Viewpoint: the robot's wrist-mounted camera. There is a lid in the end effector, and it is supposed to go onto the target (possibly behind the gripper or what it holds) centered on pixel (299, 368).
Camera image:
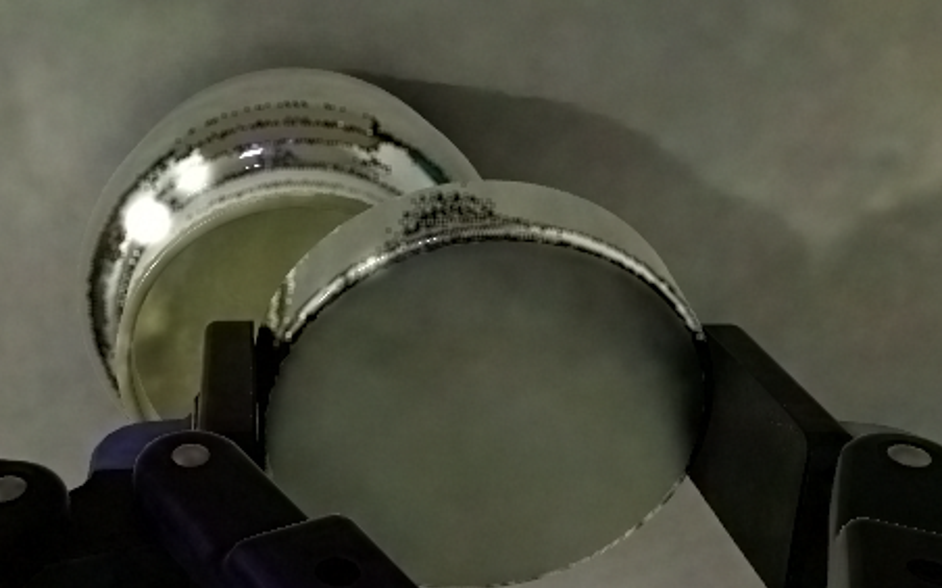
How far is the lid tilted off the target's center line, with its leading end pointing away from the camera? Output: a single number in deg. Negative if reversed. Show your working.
Leading end at (467, 371)
10 mm back along its center line: (479, 414)
If it were straight, that would be at (479, 407)
The difference has a component of 7.9 px away from the camera
At about 6.19 px/mm, that's 7.9 / 6.19 = 1.3 mm
Its back end leans asin(1.3 / 10) = 7° that way, so its leading end points towards the camera
Answer: -7
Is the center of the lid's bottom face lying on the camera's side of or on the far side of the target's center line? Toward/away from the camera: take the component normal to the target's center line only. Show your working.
Leading end at (467, 371), target at (299, 368)
Gap along the axis ≈ 19.6 mm
Pushed straight on, it lands at (447, 313)
Its miss has a component of 26.4 px towards the camera
Scale that way ≈ 5.41 px/mm
Offset = 26.4 / 5.41 = 4.9 mm
Answer: Camera's side
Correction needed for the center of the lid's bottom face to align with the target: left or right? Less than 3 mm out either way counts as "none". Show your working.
Leading end at (467, 371), target at (299, 368)
Gap along the axis ≈ 19.6 mm
Pushed straight on, it lands at (447, 313)
Its miss has a component of 155.3 px right
Scale that way ≈ 6.11 px/mm
Offset = 155.3 / 6.11 = 25.4 mm
Answer: Left
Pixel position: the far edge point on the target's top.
(334, 519)
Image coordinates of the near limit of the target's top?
(260, 197)
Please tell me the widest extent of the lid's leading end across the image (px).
437
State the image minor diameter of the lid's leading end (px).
346
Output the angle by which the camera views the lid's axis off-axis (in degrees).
38
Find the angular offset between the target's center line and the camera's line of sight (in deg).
29
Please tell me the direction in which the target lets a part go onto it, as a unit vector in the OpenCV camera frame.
[-0.01, -0.38, 0.92]
